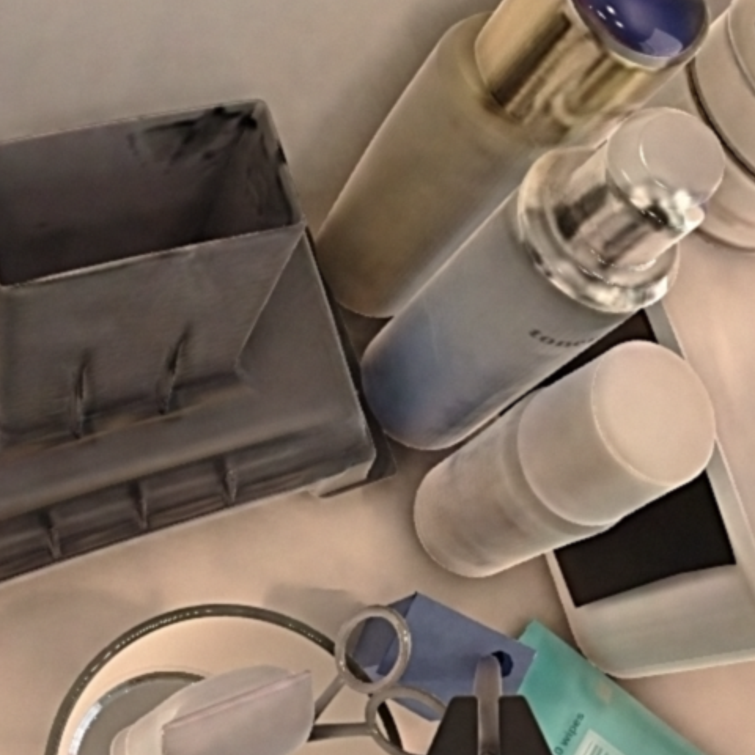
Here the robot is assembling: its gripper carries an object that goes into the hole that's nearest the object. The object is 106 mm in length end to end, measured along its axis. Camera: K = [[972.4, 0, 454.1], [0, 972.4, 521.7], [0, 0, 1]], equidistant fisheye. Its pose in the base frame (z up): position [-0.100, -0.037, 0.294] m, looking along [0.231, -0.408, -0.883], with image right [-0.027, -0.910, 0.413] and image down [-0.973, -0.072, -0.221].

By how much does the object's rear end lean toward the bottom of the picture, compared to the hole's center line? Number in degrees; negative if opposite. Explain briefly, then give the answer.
Leading end at (488, 664)
50 mm back along its center line: (489, 698)
If it were straight, that would be at (506, 680)
The difference has a component of 18.5 px toward the bottom of the picture
At about 5.07 px/mm, that's 18.5 / 5.07 = 3.6 mm
Its rear end leans asin(3.6 / 50) = 4° that way, so its leading end points toward the top of the picture
=> +4

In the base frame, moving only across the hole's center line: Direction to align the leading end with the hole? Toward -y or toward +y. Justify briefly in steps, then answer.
Move to the right ≈ 2.9 mm, along [-0.02, -0.92, 0.38]
Move toward the bottom of the picture ≈ 0.1 mm, along [-0.99, -0.04, -0.14]
y: 2.9 × -0.92 + 0.1 × -0.04 = -2.7 mm
=> -y

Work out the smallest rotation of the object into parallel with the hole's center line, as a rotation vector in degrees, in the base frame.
[4, 4, -1]

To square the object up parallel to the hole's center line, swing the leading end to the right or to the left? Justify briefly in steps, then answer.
Leading end at (488, 664)
50 mm back along its center line: (489, 698)
If it were straight, that would be at (506, 680)
The difference has a component of 17.3 px to the left
At about 5.1 px/mm, that's 17.3 / 5.1 = 3.4 mm
Its rear end leans asin(3.4 / 50) = 4° that way, so its leading end points to the right
=> Left

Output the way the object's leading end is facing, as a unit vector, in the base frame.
[0.22, -0.44, -0.87]

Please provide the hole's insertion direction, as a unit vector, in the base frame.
[0.15, -0.38, -0.91]

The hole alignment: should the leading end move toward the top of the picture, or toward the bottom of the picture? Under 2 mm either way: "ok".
ok

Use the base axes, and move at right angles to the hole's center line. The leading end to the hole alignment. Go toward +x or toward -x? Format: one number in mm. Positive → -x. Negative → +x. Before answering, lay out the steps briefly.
Move to the right ≈ 2.9 mm, along [-0.02, -0.92, 0.38]
Move toward the bottom of the picture ≈ 0.1 mm, along [-0.99, -0.04, -0.14]
x: 2.9 × -0.02 + 0.1 × -0.99 = -0.2 mm
=> +0.2

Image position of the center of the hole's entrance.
(500, 664)

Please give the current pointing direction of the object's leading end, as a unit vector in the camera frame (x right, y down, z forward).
[0.03, 0.01, 1.00]

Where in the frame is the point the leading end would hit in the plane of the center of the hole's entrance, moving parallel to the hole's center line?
(488, 664)
